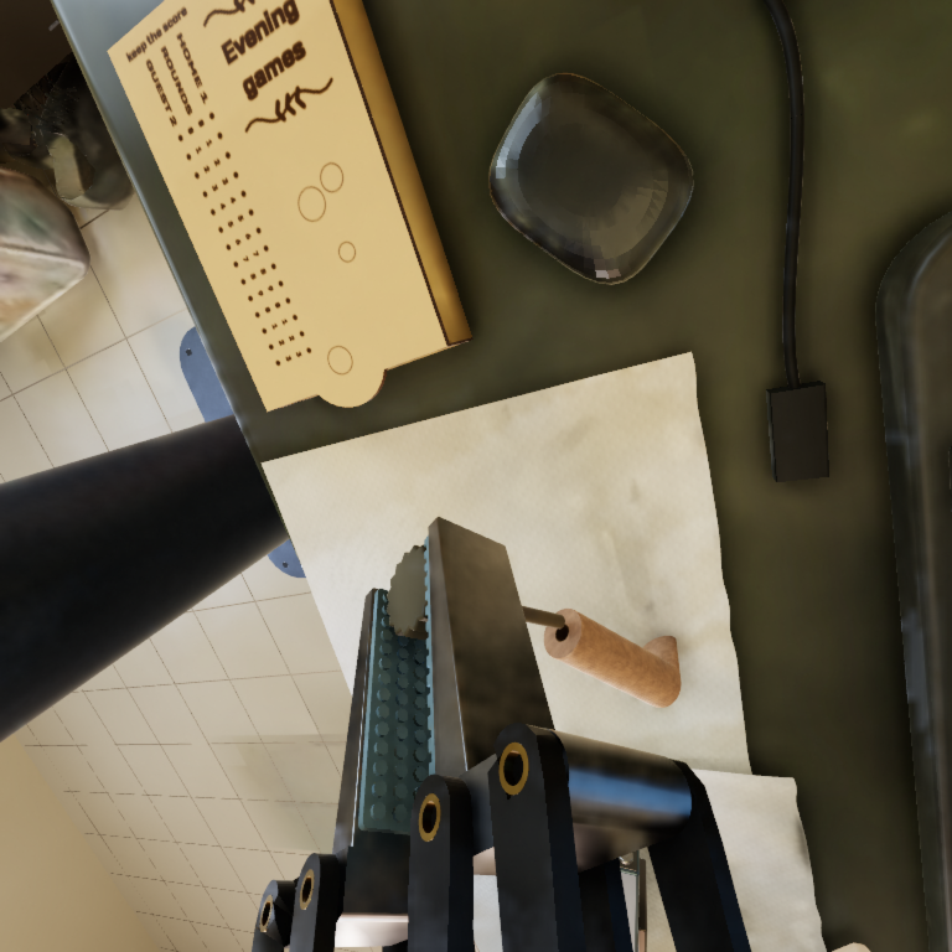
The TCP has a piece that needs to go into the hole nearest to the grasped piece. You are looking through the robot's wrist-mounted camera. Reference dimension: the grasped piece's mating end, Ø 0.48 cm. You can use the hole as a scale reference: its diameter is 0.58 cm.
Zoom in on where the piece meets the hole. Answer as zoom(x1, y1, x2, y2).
zoom(490, 540, 620, 670)
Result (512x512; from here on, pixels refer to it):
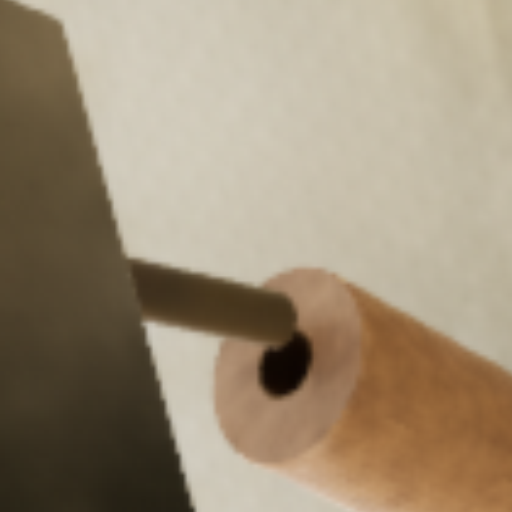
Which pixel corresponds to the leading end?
[278, 320]
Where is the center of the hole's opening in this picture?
[285, 363]
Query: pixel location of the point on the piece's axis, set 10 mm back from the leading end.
[195, 302]
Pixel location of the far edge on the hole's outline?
[264, 352]
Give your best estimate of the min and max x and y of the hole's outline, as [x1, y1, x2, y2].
[259, 330, 310, 396]
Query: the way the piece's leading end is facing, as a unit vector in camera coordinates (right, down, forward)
[0.78, 0.31, 0.54]
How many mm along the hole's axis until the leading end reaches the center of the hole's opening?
4.2 mm
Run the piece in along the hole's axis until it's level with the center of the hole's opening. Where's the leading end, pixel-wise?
[312, 338]
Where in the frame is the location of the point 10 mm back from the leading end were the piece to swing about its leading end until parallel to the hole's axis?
[197, 276]
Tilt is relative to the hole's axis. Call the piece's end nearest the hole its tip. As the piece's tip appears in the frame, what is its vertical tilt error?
Tip tilted up
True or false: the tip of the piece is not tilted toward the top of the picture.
False
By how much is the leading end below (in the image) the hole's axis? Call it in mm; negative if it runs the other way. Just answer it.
-3.0
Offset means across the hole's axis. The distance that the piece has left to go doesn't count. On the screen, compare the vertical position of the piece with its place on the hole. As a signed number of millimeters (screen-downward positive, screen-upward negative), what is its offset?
-3.0 mm
